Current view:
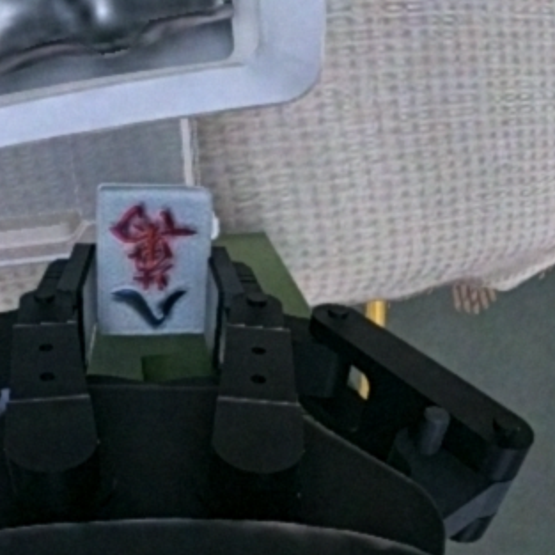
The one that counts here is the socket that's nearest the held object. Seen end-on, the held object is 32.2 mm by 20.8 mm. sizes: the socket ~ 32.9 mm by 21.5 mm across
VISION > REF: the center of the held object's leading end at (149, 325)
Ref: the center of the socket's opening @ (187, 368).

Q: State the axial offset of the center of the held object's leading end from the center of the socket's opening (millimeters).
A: 24.1
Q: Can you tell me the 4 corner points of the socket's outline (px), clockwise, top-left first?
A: (140, 355), (230, 347), (238, 381), (139, 390)
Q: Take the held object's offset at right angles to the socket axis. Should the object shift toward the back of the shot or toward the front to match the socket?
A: Toward the back
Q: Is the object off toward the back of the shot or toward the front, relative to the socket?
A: Toward the front
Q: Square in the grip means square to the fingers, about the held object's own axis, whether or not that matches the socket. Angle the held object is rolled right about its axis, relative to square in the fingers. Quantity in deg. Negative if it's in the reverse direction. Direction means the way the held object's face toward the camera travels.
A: 6
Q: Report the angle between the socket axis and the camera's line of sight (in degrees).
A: 56
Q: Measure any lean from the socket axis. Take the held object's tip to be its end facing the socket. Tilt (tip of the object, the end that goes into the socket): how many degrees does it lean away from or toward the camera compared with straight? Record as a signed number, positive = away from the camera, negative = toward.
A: -12°
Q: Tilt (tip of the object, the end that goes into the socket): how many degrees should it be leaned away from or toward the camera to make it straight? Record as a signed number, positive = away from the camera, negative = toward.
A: 12°
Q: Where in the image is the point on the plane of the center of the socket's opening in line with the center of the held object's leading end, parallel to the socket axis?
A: (157, 388)
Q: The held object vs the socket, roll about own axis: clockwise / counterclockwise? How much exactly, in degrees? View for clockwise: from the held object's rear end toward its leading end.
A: 7° counterclockwise
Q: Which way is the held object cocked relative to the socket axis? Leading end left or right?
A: Left
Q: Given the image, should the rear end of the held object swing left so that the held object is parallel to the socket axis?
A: Yes
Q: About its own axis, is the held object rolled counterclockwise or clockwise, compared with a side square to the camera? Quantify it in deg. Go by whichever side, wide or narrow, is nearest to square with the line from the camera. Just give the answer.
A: 7° counterclockwise
